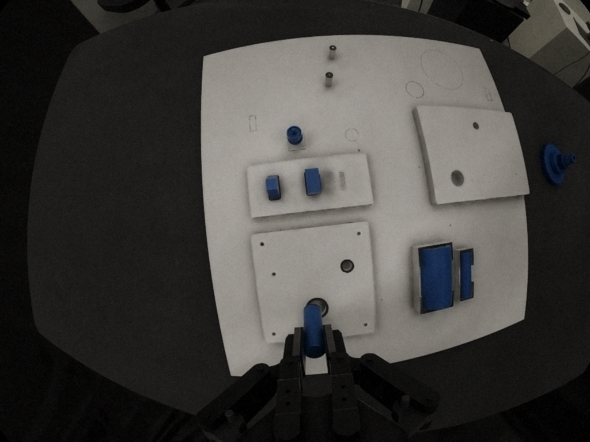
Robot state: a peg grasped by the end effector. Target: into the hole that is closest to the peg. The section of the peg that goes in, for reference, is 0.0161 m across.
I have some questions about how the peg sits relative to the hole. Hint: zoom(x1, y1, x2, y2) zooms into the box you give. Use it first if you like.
zoom(260, 280, 360, 380)
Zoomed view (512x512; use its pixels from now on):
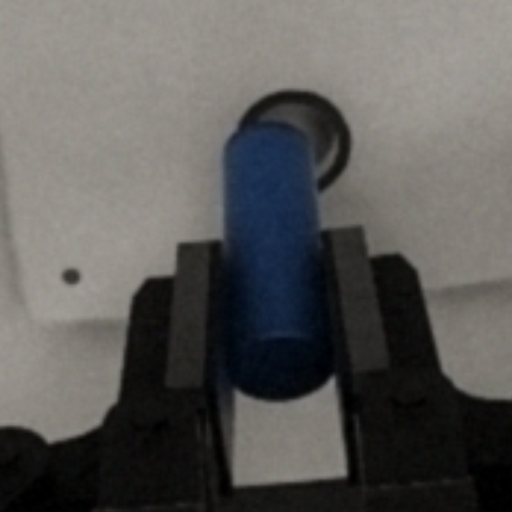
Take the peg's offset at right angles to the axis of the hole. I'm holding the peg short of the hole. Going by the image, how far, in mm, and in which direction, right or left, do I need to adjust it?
5 mm, right
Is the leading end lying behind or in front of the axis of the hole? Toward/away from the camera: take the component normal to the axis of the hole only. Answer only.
In front
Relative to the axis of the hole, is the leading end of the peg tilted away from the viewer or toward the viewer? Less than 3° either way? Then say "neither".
Toward
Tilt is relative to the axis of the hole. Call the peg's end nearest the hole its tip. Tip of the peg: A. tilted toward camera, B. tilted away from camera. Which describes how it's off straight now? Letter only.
A
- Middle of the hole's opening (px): (292, 145)
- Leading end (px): (267, 154)
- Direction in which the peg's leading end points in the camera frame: [0.01, -0.33, 0.94]
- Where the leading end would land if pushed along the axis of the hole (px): (266, 132)
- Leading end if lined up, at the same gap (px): (294, 167)
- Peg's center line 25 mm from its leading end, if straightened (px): (267, 205)
